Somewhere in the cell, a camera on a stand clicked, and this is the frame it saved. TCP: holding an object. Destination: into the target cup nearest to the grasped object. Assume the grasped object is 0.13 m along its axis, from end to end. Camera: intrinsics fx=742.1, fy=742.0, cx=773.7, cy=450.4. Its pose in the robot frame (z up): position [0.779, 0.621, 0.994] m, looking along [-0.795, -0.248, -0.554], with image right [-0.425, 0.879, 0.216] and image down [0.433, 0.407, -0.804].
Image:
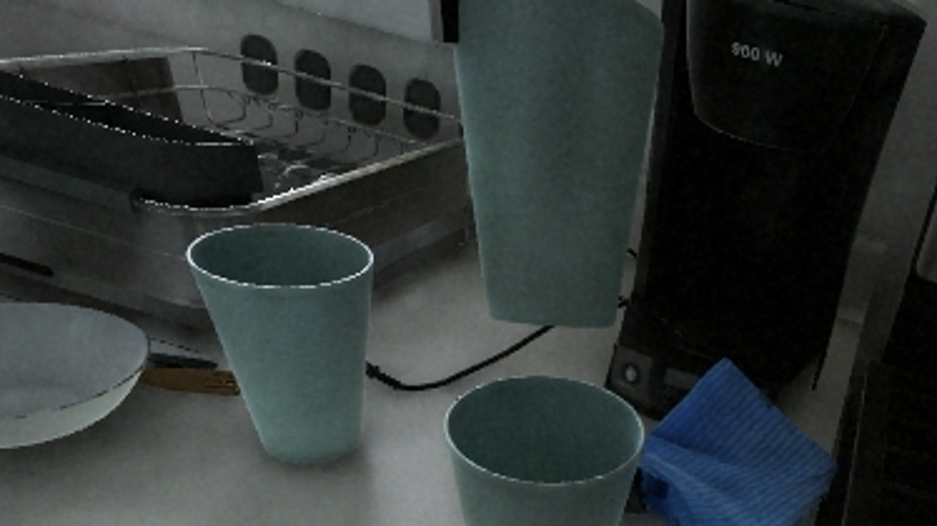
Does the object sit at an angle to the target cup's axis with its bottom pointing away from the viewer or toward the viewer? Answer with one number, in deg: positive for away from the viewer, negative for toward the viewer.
-24
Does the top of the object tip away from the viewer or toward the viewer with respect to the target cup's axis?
Away
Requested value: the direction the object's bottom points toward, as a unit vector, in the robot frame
[0.30, 0.28, -0.91]
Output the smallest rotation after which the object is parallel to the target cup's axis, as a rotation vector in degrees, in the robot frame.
[-16, 18, 0]
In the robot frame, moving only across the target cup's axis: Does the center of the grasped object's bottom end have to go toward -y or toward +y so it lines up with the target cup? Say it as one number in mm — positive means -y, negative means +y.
-16.9
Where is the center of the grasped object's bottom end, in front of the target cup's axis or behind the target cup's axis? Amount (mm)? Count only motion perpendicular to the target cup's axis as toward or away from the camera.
Behind, 26.3 mm
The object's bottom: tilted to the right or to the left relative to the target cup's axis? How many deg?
Right, 2°
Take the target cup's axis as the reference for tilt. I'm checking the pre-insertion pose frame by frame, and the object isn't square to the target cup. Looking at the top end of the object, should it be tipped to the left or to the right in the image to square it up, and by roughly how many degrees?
To the right, about 2°
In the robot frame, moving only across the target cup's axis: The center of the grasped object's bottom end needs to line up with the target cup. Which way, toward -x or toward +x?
+x
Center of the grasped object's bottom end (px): (552, 322)
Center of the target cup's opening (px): (548, 425)
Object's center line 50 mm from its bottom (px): (555, 209)
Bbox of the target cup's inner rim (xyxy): [448, 377, 641, 482]
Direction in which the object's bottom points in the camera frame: [-0.08, 0.98, 0.20]
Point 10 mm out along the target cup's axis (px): (549, 406)
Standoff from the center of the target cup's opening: 39.1 mm
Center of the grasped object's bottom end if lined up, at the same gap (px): (553, 350)
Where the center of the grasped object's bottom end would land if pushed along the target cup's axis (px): (548, 394)
